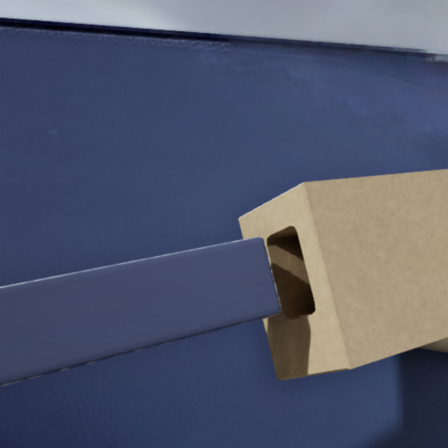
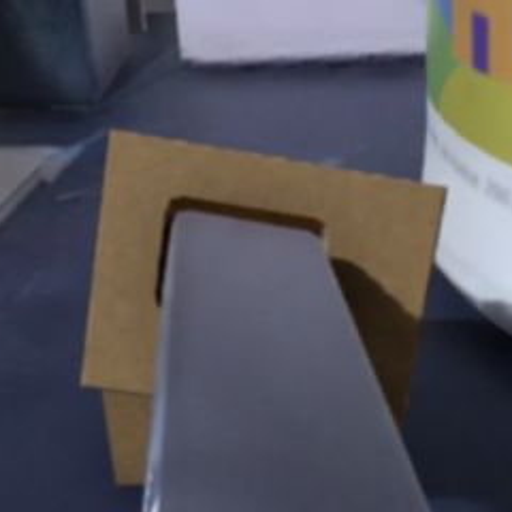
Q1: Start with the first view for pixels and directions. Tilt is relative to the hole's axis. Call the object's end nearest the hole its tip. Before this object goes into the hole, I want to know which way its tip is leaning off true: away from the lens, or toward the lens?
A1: Toward the lens
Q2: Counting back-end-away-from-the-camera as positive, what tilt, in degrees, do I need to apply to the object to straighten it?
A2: -13.5 degrees
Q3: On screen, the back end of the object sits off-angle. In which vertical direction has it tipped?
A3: Down
